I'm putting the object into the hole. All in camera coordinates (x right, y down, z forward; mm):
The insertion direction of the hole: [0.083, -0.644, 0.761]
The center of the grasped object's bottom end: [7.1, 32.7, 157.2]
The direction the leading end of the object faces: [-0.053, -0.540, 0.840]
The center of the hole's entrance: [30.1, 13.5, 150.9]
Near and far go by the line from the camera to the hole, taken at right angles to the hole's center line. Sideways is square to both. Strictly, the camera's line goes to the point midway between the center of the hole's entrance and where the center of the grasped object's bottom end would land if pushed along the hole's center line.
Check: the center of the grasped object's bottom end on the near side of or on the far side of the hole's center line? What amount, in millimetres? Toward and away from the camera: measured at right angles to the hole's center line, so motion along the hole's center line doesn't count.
16.8 mm to the far side

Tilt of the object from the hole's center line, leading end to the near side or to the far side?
far side

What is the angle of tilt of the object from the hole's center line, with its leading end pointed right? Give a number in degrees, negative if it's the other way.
-8.4

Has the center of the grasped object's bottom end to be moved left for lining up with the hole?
no
